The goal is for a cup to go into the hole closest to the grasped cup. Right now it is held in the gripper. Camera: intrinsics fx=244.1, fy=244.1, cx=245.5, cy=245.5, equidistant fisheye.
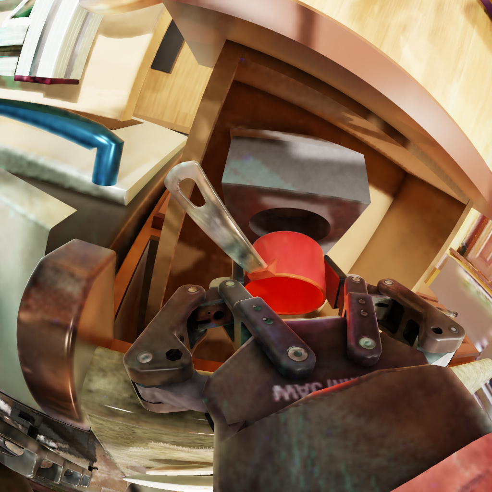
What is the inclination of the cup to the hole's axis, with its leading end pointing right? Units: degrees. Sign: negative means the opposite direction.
0
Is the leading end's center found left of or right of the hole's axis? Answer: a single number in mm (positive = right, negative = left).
-0.5
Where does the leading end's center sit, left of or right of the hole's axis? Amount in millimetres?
left, 0.5 mm
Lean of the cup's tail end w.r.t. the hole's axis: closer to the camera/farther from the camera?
closer
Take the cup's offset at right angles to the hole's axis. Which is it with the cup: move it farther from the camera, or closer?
Move it closer to the camera, 16.7 mm.
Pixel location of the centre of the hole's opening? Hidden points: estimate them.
(289, 228)
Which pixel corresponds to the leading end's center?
(287, 253)
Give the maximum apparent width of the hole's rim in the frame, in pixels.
82 px
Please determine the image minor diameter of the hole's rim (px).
36 px
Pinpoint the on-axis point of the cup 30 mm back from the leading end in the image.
(283, 290)
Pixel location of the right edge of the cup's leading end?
(321, 255)
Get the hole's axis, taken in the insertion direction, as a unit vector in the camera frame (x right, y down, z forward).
[0.13, -0.93, 0.34]
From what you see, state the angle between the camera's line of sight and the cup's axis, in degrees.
52 degrees
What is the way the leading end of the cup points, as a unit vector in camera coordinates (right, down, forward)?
[0.17, -0.77, 0.61]
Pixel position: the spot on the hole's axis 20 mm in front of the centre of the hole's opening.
(287, 257)
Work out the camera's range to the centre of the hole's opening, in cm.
16.0 cm
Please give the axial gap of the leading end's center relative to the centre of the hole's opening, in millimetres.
11.3 mm
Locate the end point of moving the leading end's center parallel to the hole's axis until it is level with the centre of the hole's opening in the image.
(288, 238)
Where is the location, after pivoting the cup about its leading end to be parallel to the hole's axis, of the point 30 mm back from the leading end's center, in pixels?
(283, 295)
